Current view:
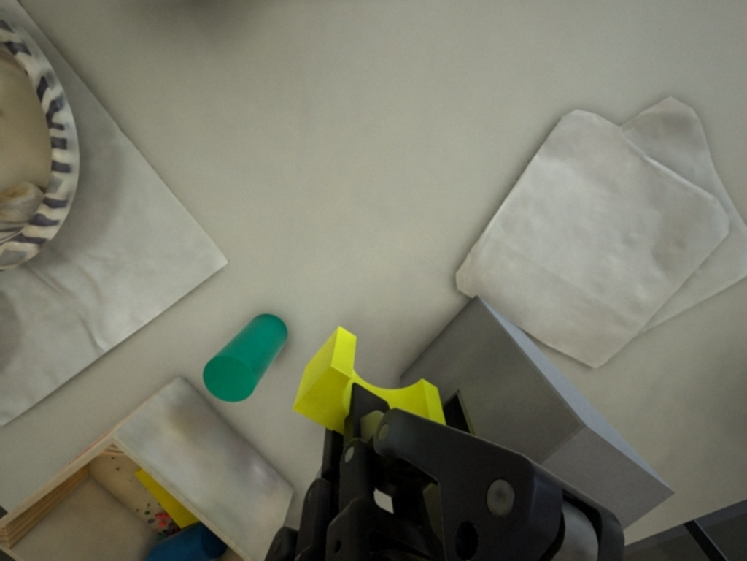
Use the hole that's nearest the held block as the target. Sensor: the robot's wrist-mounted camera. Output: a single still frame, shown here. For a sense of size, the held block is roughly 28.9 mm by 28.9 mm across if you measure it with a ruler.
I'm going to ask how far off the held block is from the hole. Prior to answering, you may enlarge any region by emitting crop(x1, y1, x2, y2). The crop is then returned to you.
crop(260, 310, 480, 530)
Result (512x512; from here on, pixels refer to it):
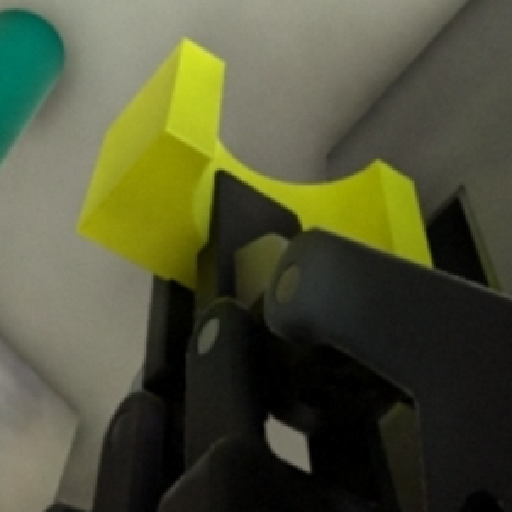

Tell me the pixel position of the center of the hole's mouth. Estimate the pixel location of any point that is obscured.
[420, 300]

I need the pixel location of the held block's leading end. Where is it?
[377, 271]

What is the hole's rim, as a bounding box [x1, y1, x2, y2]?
[361, 195, 497, 423]

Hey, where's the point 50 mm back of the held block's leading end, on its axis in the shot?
[178, 155]

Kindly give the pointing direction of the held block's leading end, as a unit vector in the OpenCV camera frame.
[0.80, 0.55, 0.23]

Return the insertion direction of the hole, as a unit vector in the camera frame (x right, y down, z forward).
[0.79, 0.59, 0.13]

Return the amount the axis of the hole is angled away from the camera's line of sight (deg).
59°

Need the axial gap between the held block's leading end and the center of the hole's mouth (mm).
6.7 mm

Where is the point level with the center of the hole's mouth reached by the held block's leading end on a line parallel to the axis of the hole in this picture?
[402, 289]

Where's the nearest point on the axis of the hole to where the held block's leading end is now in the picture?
[394, 282]

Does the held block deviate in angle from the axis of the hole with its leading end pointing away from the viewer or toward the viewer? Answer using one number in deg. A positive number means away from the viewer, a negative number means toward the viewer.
5

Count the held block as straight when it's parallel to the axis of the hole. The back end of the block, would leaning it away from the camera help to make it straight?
Yes

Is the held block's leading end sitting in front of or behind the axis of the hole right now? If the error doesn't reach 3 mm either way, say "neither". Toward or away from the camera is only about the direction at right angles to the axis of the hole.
behind

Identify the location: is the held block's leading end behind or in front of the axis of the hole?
behind

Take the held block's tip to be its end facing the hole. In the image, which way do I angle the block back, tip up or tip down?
Tip down

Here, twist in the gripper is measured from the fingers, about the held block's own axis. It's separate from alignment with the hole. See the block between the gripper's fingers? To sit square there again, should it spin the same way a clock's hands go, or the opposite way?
It should spin the opposite way to a clock's hands, by 7°.

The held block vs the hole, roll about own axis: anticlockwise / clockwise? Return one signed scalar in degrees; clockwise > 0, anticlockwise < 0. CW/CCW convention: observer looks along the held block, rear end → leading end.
5

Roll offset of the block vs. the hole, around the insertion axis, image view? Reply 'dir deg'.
cw 5
